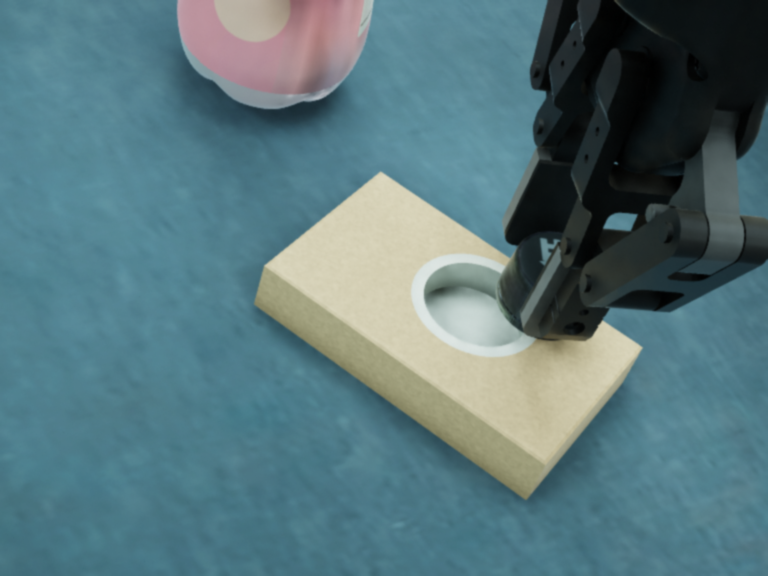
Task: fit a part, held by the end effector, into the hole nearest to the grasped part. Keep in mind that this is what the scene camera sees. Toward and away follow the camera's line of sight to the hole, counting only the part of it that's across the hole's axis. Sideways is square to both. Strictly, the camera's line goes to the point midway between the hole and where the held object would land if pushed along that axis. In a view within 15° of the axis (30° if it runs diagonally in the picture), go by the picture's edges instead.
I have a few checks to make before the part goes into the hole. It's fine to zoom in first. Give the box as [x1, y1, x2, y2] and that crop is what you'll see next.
[348, 130, 768, 550]
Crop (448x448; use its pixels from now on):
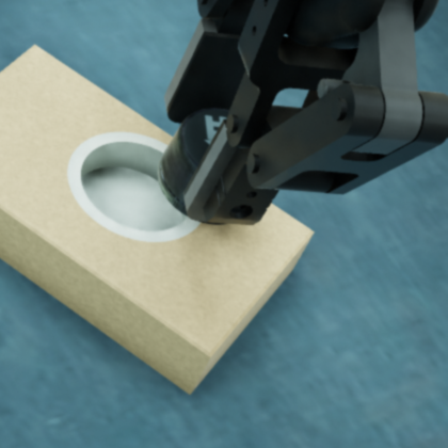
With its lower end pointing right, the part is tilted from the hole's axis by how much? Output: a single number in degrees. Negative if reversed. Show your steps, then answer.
Lower end at (205, 183)
10 mm back along its center line: (216, 163)
If it were straight, that would be at (216, 161)
The difference has a component of 1.2 px right
At about 3.42 px/mm, that's 1.2 / 3.42 = 0.4 mm
Its top leans asin(0.4 / 10) = 2° that way, so its lower end points left
So: -2
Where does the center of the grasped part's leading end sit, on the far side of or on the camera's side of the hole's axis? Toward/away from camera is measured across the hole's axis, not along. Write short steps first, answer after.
Lower end at (205, 183), hole at (137, 185)
Gap along the axis ≈ 2.9 mm
Pushed straight in, it lands at (202, 190)
Its miss has a component of 22.4 px away from the camera
Scale that way ≈ 2.33 px/mm
Offset = 22.4 / 2.33 = 9.6 mm
So: far side
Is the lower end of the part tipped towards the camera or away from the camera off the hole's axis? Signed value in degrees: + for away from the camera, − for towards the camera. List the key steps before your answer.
If it were straight, the part would be seen about 47° from end-on
It's seen about 43° from end-on
Its top leans 47 - 43 = 4° towards the camera, so its lower end points away from the camera
So: 4
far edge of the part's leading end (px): (220, 149)
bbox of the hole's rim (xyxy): [80, 141, 194, 231]
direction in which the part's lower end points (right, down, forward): [-0.25, 0.60, 0.76]
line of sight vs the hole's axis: 46°
